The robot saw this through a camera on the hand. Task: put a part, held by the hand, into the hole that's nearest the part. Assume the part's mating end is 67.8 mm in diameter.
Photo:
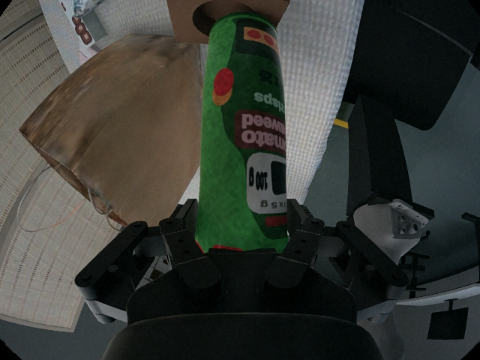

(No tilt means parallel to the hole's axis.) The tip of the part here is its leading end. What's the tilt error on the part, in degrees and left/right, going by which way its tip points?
5° left

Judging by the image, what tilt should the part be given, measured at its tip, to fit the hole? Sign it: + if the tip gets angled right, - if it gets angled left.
5°

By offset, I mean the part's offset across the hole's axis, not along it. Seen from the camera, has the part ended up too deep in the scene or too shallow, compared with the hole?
Too deep

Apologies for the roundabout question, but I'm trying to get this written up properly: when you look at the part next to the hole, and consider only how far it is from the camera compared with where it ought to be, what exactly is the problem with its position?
It's too far from the camera

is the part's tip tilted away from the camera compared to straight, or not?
yes

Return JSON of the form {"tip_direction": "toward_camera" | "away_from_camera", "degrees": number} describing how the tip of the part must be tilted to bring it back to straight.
{"tip_direction": "toward_camera", "degrees": 10}

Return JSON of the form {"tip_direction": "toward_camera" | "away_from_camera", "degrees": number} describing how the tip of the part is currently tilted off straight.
{"tip_direction": "away_from_camera", "degrees": 10}

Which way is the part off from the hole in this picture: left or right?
right
